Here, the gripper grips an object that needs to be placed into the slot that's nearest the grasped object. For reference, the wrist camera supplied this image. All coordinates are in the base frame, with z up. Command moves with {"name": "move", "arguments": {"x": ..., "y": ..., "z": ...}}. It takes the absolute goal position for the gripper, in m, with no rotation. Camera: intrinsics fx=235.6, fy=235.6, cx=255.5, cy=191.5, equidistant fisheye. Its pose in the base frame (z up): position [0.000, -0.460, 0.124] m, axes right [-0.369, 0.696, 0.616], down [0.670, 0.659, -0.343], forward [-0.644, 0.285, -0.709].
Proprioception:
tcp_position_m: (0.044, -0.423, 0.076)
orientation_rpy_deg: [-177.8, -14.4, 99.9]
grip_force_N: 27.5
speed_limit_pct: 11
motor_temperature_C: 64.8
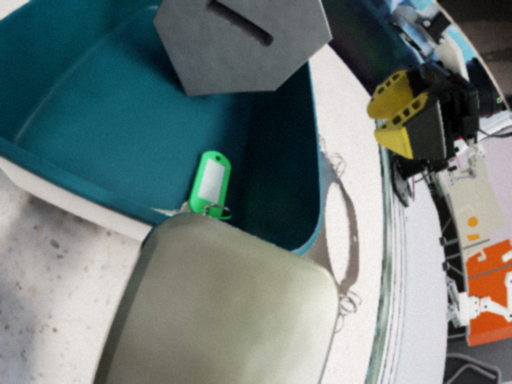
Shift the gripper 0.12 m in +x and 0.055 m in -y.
{"name": "move", "arguments": {"x": 0.164, "y": -0.478, "z": 0.076}}
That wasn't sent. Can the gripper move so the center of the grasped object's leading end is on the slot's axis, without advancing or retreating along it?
{"name": "move", "arguments": {"x": 0.051, "y": -0.441, "z": 0.062}}
